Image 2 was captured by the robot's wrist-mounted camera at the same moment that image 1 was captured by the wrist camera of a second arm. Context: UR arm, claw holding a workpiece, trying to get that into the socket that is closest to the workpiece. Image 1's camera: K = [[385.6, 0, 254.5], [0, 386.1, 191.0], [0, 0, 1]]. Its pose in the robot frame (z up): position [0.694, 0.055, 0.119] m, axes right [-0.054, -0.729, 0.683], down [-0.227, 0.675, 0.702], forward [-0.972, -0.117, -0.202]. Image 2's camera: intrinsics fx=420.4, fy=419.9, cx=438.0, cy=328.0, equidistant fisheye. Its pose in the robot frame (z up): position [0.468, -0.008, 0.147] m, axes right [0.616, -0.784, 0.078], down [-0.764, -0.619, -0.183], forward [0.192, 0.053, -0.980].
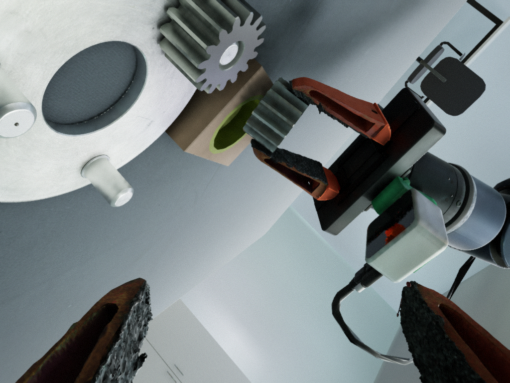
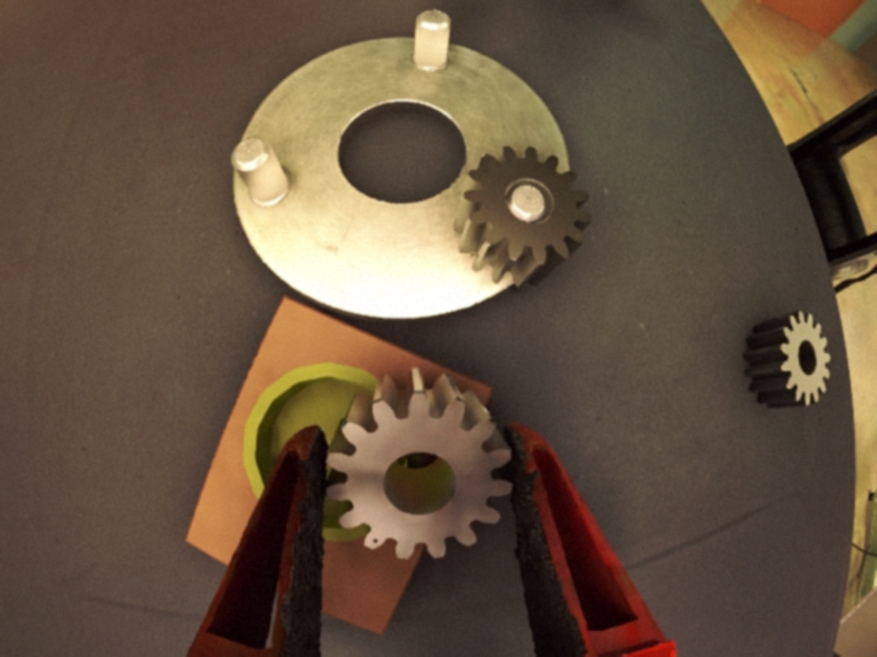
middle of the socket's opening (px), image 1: (238, 125)
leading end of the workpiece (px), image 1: (261, 103)
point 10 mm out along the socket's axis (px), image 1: (248, 135)
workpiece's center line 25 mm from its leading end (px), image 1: (292, 126)
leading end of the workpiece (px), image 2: (415, 443)
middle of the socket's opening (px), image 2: (328, 454)
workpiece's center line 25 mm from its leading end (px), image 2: (419, 484)
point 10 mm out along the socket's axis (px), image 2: (321, 458)
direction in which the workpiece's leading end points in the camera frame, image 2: [-0.09, -0.10, 0.99]
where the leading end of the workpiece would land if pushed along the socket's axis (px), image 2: (414, 441)
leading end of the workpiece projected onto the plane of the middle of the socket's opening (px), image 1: (254, 97)
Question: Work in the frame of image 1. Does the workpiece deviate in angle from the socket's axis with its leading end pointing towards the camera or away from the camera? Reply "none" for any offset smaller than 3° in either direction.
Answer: towards
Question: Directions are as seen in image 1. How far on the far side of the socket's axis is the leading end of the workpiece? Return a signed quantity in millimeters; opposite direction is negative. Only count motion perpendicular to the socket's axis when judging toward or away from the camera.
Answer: -14.2
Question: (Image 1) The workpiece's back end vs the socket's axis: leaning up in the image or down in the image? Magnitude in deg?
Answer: up, 7°
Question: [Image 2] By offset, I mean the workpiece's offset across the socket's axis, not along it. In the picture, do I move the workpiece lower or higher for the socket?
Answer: Move it lower in the picture.
